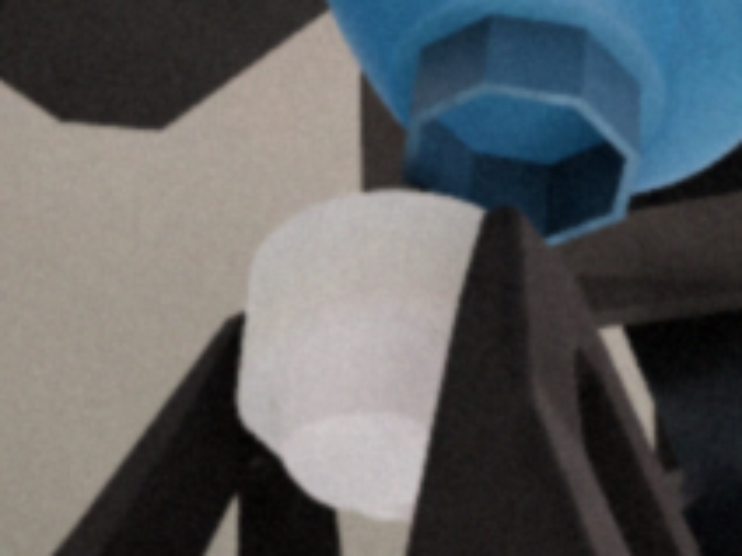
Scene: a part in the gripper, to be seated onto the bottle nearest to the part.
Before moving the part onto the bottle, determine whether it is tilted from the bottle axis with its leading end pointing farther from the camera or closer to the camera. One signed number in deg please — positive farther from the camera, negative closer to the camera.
+1

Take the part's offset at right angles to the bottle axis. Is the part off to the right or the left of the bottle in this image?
The left

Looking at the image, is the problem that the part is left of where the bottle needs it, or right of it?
It's left of it.

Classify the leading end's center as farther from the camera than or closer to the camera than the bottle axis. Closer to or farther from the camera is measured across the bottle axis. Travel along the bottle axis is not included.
farther

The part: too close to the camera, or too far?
Too far

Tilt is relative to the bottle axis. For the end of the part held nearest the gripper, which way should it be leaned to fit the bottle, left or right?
left

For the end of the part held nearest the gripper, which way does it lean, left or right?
right

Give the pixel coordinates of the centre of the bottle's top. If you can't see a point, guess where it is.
(516, 168)

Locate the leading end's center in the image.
(394, 285)

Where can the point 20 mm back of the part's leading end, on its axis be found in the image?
(399, 464)

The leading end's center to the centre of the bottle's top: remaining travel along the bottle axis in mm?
9 mm

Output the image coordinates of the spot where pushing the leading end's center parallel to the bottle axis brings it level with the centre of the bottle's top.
(404, 220)

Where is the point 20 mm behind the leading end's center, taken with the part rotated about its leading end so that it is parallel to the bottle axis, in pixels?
(365, 461)
